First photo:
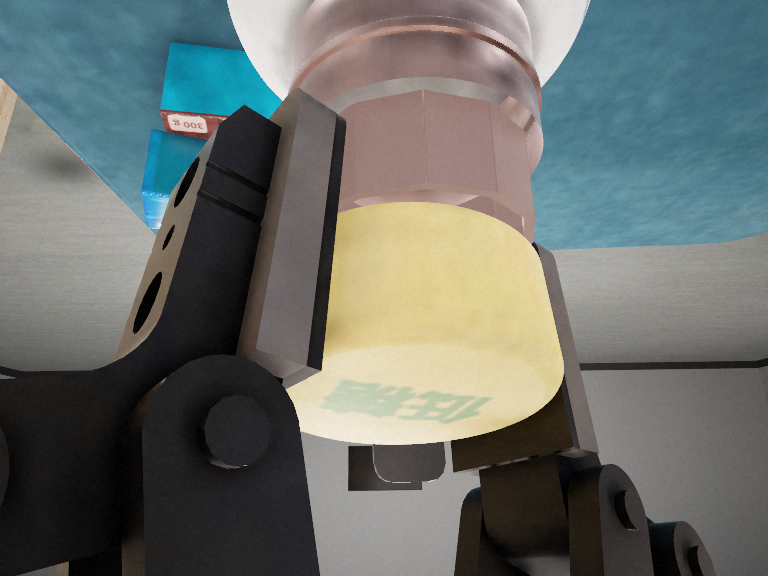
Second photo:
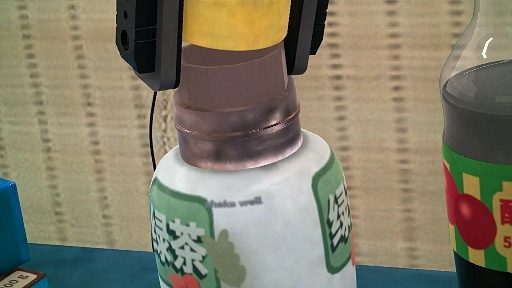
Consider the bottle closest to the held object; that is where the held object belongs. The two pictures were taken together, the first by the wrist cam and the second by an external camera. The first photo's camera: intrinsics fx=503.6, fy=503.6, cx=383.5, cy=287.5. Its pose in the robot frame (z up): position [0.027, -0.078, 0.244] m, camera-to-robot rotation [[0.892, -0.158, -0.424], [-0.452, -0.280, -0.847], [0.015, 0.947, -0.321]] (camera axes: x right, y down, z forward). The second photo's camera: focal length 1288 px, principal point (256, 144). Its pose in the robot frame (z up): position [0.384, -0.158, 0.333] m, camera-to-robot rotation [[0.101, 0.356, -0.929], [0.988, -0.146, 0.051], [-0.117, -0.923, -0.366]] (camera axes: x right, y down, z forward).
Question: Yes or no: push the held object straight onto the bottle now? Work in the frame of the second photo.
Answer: No. Swing the held object's rear end 13° left and 7° farther from the camera, pivoting on its leading end. Shift the held object 0.8 mm right and 3.0 mm closer to the camera. Then slide it straight on.
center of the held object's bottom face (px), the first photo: (401, 294)
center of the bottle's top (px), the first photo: (417, 243)
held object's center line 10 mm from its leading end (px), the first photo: (405, 355)
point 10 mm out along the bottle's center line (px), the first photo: (419, 307)
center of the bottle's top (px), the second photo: (228, 49)
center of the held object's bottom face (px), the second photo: (222, 24)
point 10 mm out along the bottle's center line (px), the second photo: (224, 18)
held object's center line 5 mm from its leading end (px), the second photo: (224, 9)
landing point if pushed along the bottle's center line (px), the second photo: (225, 47)
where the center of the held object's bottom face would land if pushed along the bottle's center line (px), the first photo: (400, 248)
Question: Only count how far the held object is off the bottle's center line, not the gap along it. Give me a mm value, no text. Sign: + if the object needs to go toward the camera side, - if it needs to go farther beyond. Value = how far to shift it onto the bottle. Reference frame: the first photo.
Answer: 1.9
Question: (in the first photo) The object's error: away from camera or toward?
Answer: Away from the camera.
